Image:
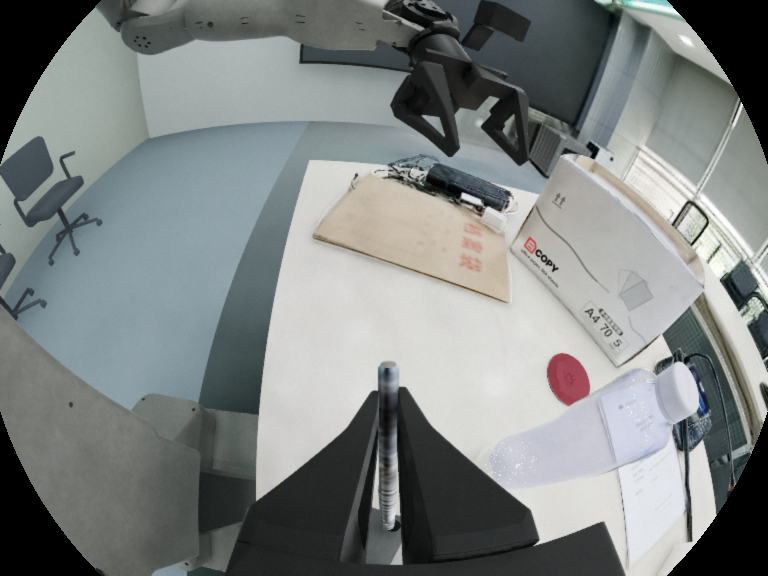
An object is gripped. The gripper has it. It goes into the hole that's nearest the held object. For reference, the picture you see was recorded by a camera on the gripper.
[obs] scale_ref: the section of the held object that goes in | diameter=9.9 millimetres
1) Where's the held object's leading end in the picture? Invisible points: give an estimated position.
(387, 525)
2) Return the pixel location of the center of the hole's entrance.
(392, 525)
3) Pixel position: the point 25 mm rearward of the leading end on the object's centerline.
(387, 508)
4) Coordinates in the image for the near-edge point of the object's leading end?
(387, 531)
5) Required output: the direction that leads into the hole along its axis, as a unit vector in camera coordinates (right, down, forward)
[0.03, 0.98, 0.19]
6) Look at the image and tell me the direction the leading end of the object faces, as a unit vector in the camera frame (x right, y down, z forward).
[0.00, 0.97, 0.23]
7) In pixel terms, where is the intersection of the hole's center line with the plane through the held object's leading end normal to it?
(392, 519)
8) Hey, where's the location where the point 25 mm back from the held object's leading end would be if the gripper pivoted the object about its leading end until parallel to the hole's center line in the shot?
(386, 506)
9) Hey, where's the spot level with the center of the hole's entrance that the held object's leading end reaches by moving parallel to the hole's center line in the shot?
(387, 531)
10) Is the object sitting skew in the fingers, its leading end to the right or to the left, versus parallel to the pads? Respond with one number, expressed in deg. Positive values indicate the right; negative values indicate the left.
+1
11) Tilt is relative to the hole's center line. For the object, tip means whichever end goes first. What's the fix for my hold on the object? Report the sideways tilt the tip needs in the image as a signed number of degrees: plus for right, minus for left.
2°
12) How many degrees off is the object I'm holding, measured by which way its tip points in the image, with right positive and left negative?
-2°
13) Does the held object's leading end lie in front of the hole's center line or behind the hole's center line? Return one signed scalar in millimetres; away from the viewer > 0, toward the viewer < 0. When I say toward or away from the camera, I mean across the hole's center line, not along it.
-5.2
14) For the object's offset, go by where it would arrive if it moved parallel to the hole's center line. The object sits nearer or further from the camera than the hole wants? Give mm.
Nearer, 5.2 mm.
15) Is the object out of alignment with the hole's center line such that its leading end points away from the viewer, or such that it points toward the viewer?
Away
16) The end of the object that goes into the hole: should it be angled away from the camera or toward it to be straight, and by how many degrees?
Toward the camera, 2°
